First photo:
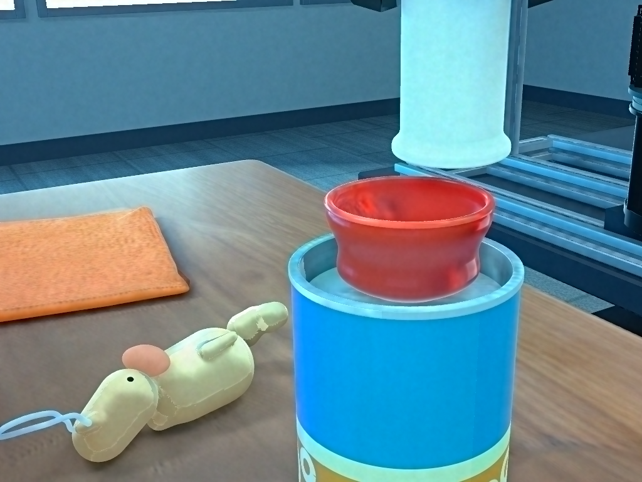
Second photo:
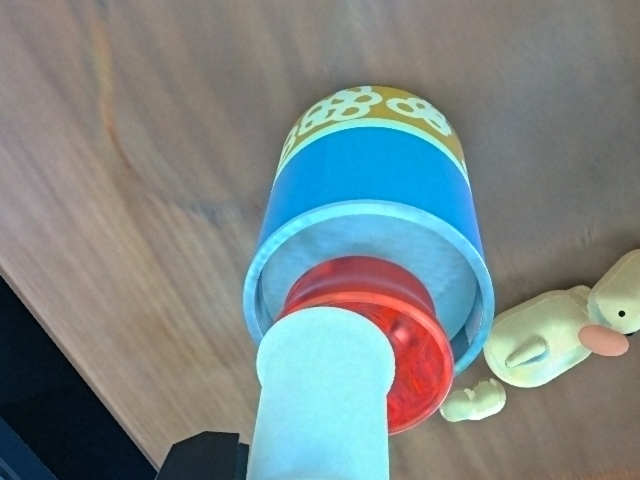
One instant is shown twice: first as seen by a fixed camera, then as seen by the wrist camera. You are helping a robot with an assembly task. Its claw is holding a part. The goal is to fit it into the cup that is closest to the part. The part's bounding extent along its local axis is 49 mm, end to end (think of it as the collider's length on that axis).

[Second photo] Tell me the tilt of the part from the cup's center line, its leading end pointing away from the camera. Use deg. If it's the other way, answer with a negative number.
4
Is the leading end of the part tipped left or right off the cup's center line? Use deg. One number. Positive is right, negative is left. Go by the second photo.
-1
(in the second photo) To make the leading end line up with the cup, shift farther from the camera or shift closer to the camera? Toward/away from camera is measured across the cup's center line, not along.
Farther
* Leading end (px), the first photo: [450, 150]
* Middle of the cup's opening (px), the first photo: [408, 196]
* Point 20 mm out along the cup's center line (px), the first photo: [409, 125]
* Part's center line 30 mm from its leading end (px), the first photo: [454, 26]
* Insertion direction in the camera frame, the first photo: [0.02, 0.94, 0.34]
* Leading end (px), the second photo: [325, 362]
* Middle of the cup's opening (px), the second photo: [356, 372]
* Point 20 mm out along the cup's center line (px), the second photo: [353, 434]
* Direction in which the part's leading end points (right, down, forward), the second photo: [0.05, -0.48, 0.88]
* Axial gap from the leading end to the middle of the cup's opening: 17.1 mm
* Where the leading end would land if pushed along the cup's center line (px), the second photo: [330, 312]
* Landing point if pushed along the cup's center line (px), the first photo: [448, 215]
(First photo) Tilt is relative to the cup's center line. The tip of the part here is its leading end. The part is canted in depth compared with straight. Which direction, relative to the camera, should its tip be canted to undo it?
Toward the camera
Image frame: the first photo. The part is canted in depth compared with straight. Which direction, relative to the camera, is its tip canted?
Away from the camera
